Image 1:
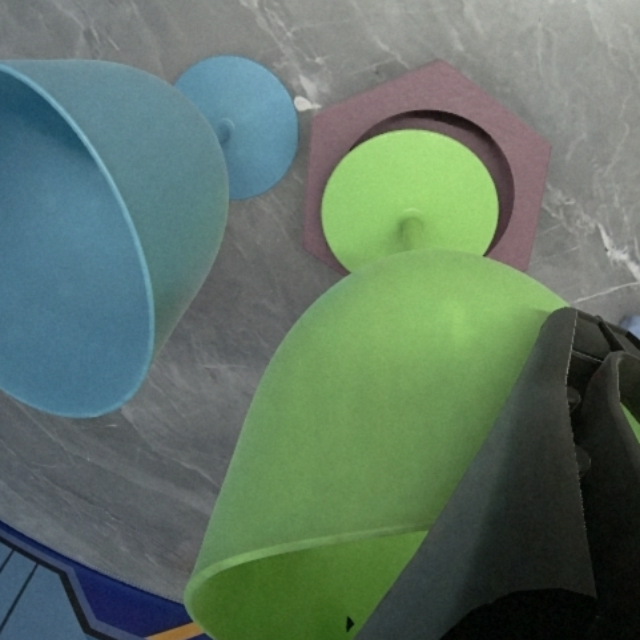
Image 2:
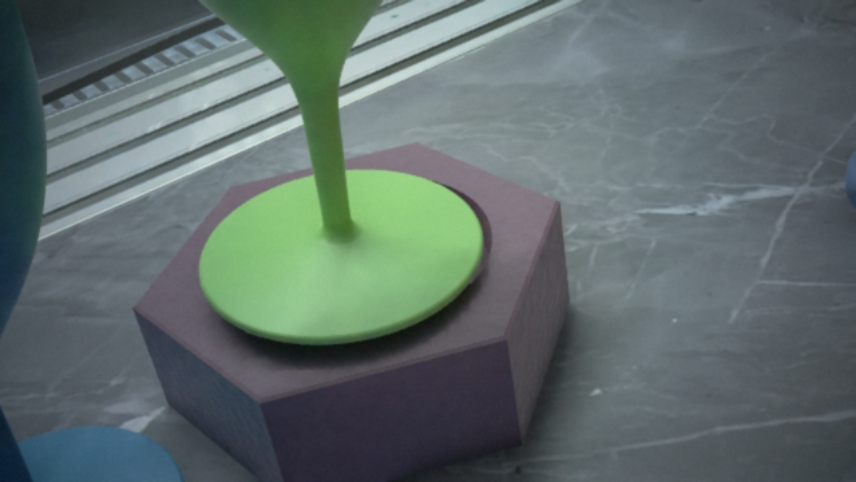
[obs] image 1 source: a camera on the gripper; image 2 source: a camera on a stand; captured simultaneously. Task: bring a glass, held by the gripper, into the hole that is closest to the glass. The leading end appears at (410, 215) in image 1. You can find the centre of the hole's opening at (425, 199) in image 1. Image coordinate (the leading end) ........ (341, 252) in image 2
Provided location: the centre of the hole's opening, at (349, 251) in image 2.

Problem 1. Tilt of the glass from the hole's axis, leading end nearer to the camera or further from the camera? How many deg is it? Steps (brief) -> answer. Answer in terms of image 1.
Leading end at (410, 215)
50 mm back along its center line: (418, 275)
If it were straight, that would be at (414, 266)
The difference has a component of 9.4 px further from the camera
At about 2.71 px/mm, that's 9.4 / 2.71 = 3.5 mm
Its tail end leans asin(3.5 / 50) = 4° that way, so its leading end points nearer to the camera
Answer: 4° nearer
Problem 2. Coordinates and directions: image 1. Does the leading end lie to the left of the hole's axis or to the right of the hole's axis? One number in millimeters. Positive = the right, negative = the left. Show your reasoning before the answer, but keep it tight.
Leading end at (410, 215), hole at (425, 199)
Gap along the axis ≈ 5.9 mm
Pushed straight in, it lands at (410, 211)
Its miss has a component of 17.1 px to the left
Scale that way ≈ 2.32 px/mm
Offset = 17.1 / 2.32 = 7.4 mm
Answer: -7.4
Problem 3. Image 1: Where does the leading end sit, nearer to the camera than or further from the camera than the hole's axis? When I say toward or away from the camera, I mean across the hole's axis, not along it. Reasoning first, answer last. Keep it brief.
Image 1: leading end at (410, 215), hole at (425, 199)
Image 2: leading end at (341, 252), hole at (349, 251)
Let g be the gap along the axis, d the offset away from image 1's camera, and s the offset to the right in image 1
s ≈ -7.4 mm
In image 1 it looks 5.4 mm out along the axis: 0.31 g + 0.95 d + 0.05 s = 5.4
In image 2 it looks 0.4 mm out along the axis: 0.83 g - 0.38 d + 0.4 s = 0.4
Solving: g = 5.9 mm, d = 4.1 mm
Answer: Further
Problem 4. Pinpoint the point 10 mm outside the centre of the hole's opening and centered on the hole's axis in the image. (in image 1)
(427, 207)
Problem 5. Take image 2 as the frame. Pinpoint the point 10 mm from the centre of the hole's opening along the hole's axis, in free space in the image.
(342, 221)
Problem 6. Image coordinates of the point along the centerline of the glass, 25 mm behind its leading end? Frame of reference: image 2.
(329, 172)
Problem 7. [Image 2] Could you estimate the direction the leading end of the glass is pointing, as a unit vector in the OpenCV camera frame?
[0.08, 0.81, 0.58]
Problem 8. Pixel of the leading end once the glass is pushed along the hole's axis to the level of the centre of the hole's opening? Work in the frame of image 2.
(346, 270)
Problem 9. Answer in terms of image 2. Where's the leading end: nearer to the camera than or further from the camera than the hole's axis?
Nearer
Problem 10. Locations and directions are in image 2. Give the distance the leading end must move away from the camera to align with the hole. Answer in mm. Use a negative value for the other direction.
+8.2
